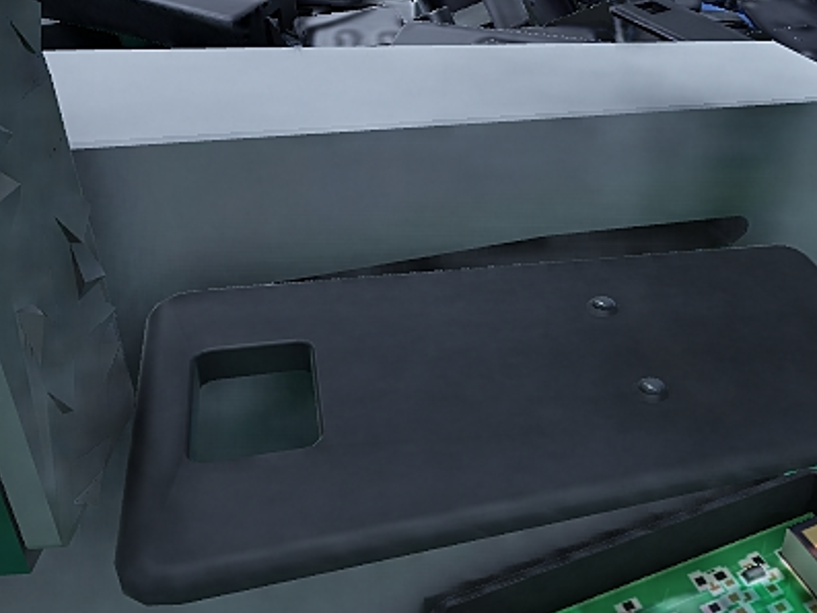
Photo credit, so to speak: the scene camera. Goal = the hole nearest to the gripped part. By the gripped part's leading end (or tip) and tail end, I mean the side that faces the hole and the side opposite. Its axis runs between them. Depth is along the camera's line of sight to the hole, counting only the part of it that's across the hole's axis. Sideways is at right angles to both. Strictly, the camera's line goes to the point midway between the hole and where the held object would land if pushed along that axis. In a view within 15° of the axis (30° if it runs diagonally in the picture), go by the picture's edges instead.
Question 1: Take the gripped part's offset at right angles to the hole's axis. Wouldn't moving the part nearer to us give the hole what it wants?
No

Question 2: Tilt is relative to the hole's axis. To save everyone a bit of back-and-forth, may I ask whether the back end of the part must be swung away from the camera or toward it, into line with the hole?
Away

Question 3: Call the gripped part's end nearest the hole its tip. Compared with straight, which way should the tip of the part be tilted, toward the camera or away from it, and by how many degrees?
Toward the camera, 4°

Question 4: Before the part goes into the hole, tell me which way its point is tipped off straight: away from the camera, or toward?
Away

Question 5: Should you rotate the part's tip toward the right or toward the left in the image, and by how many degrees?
Toward the left, 8°

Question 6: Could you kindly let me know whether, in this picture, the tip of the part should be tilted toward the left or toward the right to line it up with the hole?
The tip should be tilted toward the left.

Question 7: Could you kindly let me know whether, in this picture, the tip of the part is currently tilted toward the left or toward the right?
The tip is tilted toward the right.
